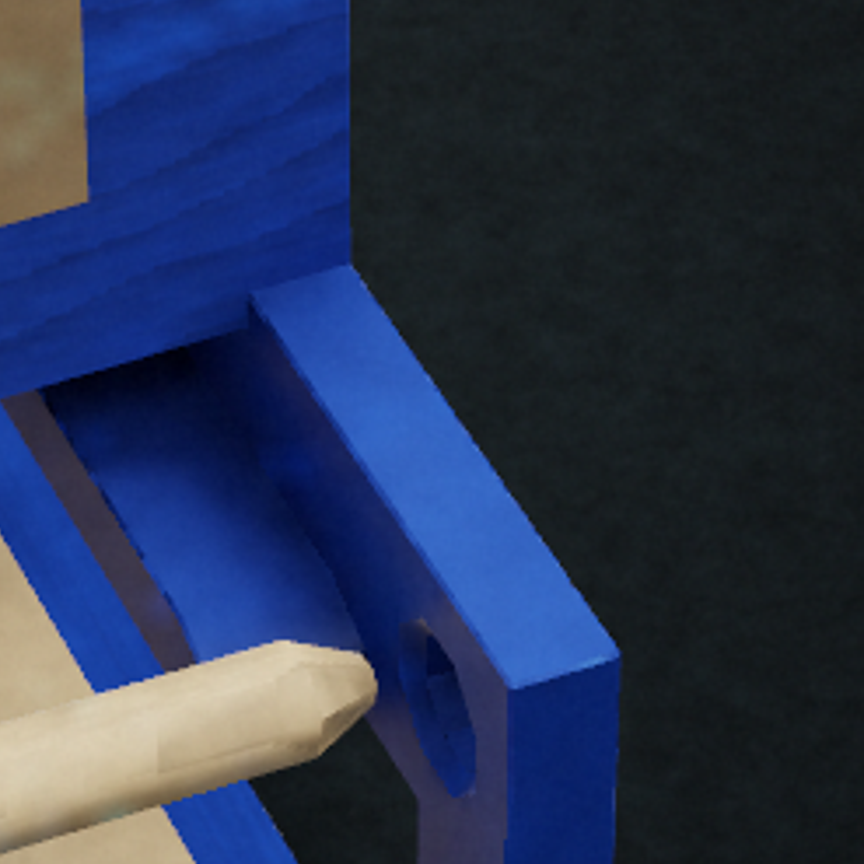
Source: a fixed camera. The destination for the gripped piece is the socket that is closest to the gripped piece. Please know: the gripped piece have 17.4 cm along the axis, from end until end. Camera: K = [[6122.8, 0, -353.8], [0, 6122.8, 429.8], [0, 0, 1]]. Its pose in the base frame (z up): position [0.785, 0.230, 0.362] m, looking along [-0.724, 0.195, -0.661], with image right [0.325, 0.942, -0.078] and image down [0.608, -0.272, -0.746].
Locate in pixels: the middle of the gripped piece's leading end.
(365, 678)

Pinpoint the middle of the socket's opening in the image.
(439, 707)

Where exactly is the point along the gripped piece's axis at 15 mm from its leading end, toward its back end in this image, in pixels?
(170, 737)

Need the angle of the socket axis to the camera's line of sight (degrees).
73°

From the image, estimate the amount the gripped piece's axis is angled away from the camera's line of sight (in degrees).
62°

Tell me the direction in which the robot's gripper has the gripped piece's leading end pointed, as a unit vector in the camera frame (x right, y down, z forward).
[0.89, -0.24, 0.38]

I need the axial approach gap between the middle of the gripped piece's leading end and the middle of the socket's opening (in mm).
3.2 mm

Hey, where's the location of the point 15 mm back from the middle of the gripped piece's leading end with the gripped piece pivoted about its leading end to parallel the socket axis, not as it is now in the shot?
(155, 744)

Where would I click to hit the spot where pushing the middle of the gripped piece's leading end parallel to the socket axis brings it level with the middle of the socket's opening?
(409, 665)

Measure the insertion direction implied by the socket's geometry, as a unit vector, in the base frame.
[0.00, 1.00, 0.01]

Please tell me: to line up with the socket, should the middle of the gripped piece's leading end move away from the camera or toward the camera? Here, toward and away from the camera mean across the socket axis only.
Toward

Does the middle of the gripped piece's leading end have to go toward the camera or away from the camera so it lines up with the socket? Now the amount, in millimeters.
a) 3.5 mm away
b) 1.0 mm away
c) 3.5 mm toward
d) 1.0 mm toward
c

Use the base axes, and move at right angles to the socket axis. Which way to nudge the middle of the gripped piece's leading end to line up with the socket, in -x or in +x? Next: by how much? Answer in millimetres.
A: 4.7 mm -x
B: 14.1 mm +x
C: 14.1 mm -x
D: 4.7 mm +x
D

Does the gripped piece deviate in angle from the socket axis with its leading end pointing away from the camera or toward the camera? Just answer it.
Away

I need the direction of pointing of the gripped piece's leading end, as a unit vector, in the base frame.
[-0.13, 0.98, -0.14]
